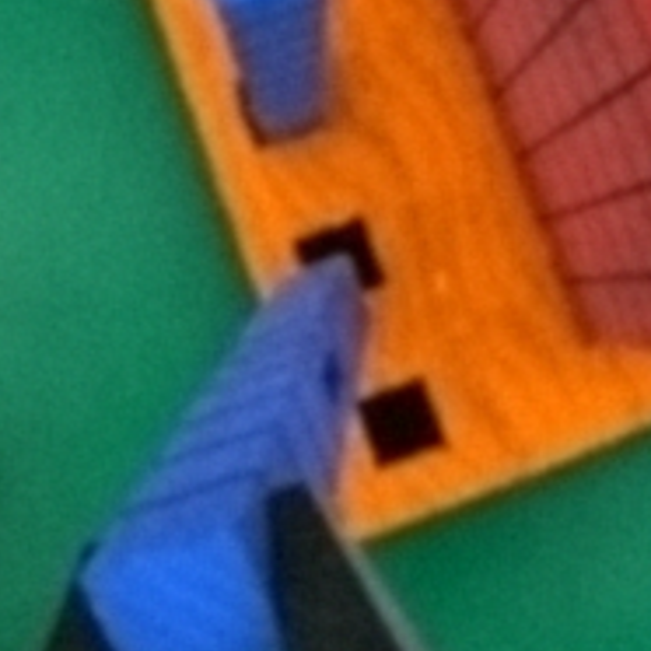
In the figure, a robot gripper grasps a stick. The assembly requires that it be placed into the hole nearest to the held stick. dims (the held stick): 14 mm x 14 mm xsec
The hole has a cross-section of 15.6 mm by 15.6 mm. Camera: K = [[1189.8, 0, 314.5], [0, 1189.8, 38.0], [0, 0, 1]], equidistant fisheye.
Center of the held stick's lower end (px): [326, 298]
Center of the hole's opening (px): [340, 262]
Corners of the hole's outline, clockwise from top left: [289, 239], [363, 211], [391, 285], [316, 313]
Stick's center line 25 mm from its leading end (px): [315, 325]
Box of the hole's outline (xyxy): [289, 211, 391, 313]
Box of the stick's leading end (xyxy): [279, 252, 373, 343]
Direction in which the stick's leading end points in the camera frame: [0.09, 0.02, 1.00]
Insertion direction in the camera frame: [0.00, 0.21, 0.98]

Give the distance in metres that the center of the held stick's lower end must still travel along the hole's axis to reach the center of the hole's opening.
Can't tell exactly from nearly end-on: about 0.0070 to 0.0330 m. A side view would help.
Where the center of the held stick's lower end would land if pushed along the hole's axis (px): [325, 297]
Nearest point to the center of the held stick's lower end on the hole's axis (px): [341, 260]

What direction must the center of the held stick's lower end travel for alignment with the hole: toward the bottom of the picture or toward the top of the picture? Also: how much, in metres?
0.0073 m up

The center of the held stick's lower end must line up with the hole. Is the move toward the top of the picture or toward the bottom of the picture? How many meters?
0.0073 m up

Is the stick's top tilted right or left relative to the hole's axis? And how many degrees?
4.9 degrees left

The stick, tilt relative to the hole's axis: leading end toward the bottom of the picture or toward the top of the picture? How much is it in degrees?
10.7 degrees up

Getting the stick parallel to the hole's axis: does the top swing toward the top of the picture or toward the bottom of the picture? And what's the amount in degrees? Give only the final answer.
10.7 degrees up
